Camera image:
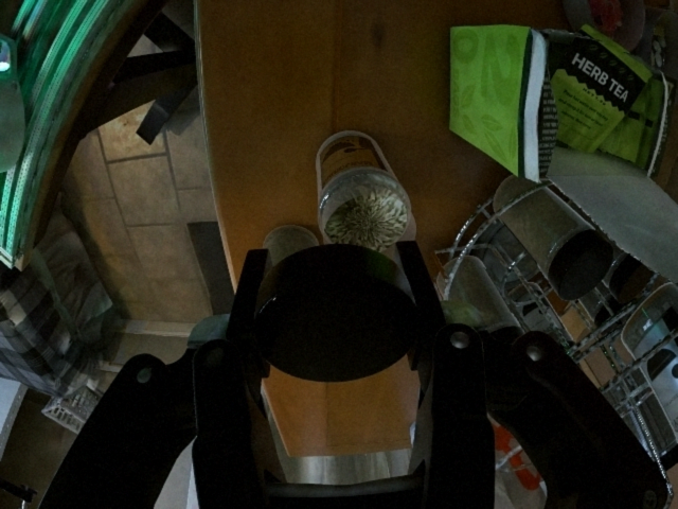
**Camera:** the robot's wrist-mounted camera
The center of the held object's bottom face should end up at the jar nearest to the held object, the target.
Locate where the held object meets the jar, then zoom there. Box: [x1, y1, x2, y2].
[130, 90, 470, 430]
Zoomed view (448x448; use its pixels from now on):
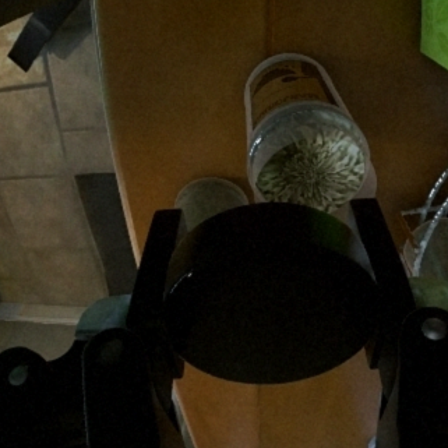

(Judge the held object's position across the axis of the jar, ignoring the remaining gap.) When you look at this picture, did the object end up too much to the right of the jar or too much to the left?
left

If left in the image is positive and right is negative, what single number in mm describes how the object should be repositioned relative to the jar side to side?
-16.4 mm

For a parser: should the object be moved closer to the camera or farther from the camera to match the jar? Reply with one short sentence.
It should be moved farther from the camera.

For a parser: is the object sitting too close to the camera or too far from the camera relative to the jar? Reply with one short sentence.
It is too close to the camera.
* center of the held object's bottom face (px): x=269, y=285
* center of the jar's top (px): x=311, y=174
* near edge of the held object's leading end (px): x=247, y=203
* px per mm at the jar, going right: 2.9
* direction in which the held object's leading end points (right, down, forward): [-0.07, -0.59, 0.80]
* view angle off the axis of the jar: 33°
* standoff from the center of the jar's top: 5.64 cm
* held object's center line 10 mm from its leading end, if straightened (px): x=272, y=321
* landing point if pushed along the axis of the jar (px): x=258, y=157
